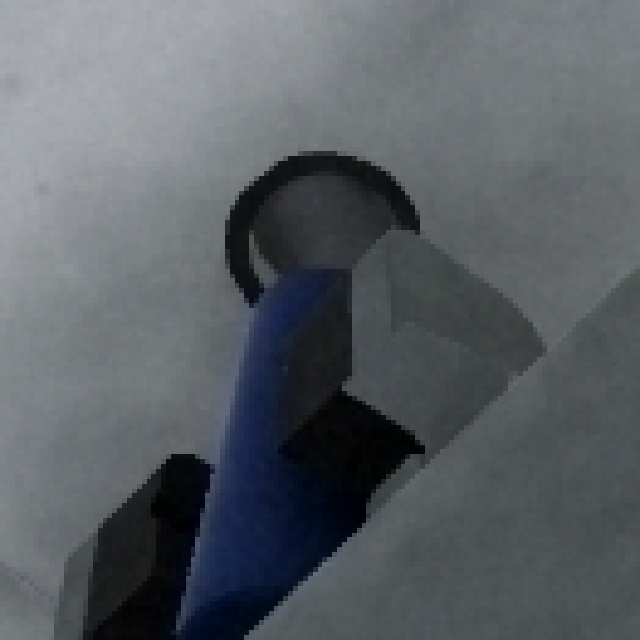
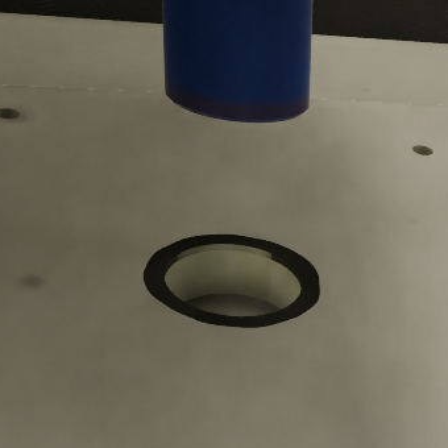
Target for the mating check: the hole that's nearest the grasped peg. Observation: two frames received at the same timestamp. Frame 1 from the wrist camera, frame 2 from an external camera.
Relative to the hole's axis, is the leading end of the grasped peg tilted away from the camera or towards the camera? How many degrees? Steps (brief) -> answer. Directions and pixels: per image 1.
Leading end at (328, 337)
30 mm back along its center line: (300, 523)
If it were straight, that would be at (330, 490)
The difference has a component of 34.9 px away from the camera
At about 10.98 px/mm, that's 34.9 / 10.98 = 3.2 mm
Its rear end leans asin(3.2 / 30) = 6° that way, so its leading end points towards the camera
Final answer: towards, 6°
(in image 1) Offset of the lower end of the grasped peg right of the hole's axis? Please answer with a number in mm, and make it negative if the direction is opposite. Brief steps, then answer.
Leading end at (328, 337), hole at (325, 245)
Gap along the axis ≈ 24.1 mm
Pushed straight in, it lands at (326, 246)
Its miss has a component of 1.1 px right
Scale that way ≈ 8.96 px/mm
Offset = 1.1 / 8.96 = 0.1 mm
Final answer: 0.1
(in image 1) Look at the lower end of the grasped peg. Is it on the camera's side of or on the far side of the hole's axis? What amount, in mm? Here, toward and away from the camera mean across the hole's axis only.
far side, 0.1 mm
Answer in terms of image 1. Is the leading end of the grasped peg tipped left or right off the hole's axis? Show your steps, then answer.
Leading end at (328, 337)
30 mm back along its center line: (300, 523)
If it were straight, that would be at (330, 490)
The difference has a component of 31.4 px left
At about 12.09 px/mm, that's 31.4 / 12.09 = 2.6 mm
Its rear end leans asin(2.6 / 30) = 5° that way, so its leading end points right
Final answer: right
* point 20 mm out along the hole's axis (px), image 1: (326, 319)
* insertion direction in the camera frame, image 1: [0.01, -0.23, 0.97]
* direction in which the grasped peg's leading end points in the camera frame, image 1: [0.10, -0.33, 0.94]
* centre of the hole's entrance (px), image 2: (234, 278)
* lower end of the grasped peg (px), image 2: (238, 101)
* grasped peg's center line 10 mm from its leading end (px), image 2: (238, 10)
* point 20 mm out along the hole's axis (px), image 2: (238, 134)
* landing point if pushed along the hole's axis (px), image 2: (233, 278)
